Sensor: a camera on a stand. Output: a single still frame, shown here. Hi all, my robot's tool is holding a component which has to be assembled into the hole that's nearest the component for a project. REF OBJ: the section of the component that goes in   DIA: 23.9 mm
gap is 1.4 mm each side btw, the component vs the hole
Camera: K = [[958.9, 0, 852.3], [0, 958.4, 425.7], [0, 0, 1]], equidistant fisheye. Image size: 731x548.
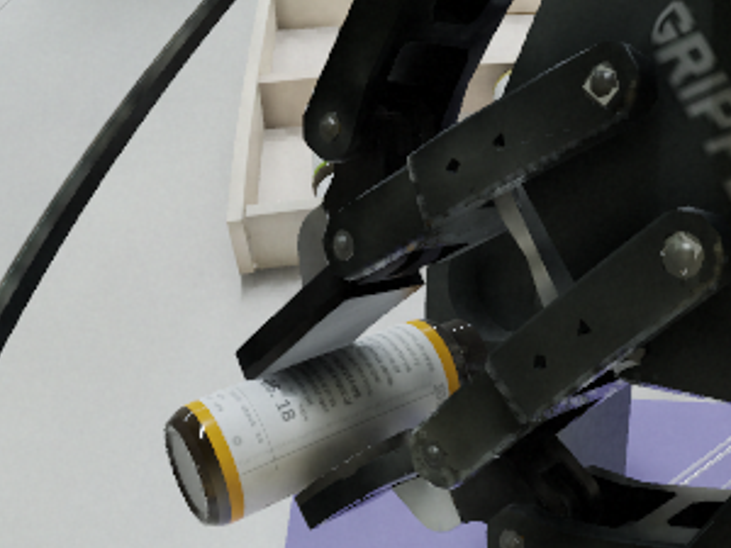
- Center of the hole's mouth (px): [490, 284]
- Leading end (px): [466, 358]
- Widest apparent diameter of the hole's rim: 115 px
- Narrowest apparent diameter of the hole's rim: 87 px
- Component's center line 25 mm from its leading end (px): [374, 394]
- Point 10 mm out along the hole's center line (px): [462, 290]
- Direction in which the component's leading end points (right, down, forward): [0.53, -0.34, 0.78]
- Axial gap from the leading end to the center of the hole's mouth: 11.2 mm
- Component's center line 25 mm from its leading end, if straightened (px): [390, 381]
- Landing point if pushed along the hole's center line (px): [497, 349]
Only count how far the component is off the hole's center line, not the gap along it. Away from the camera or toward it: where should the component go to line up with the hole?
Toward it
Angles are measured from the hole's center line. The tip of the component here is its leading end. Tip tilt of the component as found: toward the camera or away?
As found, the tip is tilted 16.0° toward the camera.
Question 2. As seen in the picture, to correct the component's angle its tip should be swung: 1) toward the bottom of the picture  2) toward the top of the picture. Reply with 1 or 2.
1
